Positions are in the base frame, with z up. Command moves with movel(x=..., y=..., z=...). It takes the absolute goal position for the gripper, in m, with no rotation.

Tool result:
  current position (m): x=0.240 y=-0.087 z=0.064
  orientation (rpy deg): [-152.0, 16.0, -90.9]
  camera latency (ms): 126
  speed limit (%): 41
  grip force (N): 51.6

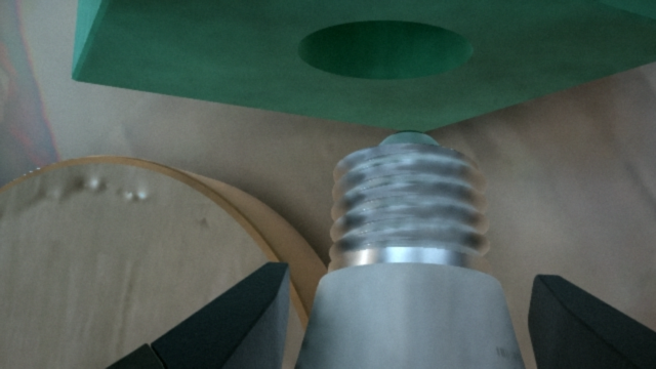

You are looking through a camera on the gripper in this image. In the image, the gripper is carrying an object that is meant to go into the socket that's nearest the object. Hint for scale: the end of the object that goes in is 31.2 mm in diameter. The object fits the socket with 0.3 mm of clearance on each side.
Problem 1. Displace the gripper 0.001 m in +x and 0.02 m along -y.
movel(x=0.241, y=-0.107, z=0.064)
